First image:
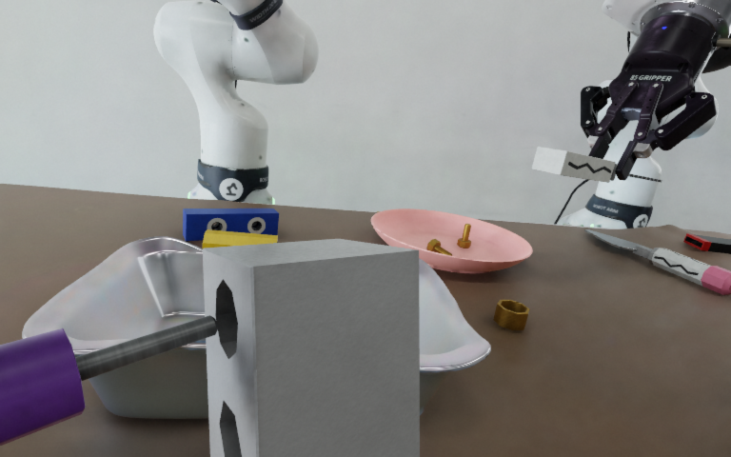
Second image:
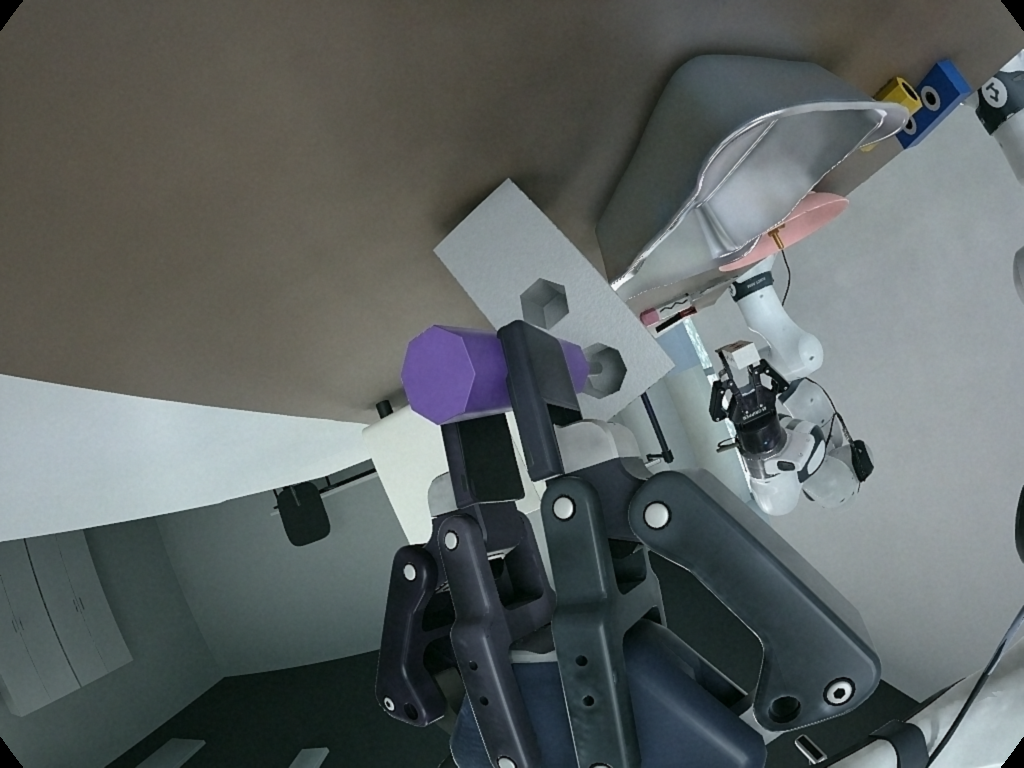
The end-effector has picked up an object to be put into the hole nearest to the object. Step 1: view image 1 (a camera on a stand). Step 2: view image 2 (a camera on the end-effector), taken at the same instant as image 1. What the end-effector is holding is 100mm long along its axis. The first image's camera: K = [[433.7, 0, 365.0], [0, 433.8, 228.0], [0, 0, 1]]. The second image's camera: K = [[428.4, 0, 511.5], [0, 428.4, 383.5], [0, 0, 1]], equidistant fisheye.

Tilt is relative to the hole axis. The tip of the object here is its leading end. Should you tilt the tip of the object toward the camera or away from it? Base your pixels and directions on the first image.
toward
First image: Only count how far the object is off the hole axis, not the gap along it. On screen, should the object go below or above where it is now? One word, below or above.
above
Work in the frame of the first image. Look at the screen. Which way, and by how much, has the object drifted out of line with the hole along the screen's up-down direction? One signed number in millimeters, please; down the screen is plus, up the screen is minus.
+1.0 mm
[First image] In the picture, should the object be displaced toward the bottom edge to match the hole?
No
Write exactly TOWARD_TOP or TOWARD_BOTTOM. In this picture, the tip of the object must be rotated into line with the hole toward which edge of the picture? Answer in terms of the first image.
TOWARD_BOTTOM
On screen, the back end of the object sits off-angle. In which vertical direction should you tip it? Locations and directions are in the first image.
Up
